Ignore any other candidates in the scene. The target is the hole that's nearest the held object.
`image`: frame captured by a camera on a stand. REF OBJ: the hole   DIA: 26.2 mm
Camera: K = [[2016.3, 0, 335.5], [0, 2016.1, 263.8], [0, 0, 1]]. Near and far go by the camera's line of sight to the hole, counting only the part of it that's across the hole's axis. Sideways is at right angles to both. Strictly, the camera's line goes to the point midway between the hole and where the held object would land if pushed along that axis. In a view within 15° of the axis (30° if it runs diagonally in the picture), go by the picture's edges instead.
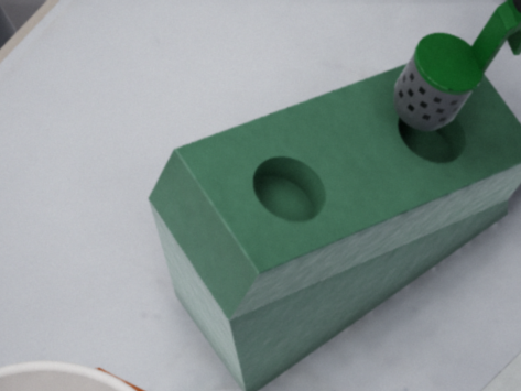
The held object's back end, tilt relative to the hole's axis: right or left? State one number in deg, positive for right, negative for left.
-1
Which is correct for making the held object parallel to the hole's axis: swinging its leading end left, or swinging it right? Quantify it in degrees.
Left, 1 deg
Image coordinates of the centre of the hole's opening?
(432,132)
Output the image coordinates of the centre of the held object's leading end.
(419,108)
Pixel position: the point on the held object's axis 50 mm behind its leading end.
(476,20)
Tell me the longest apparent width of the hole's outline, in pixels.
73 px
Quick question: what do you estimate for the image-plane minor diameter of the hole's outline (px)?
54 px
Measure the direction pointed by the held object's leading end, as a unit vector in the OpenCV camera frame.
[-0.34, 0.52, 0.78]
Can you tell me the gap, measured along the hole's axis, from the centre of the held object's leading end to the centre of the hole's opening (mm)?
10.7 mm
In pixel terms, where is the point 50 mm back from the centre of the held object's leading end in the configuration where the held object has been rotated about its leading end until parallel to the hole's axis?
(477,22)
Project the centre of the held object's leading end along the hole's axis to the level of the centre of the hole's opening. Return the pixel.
(408,125)
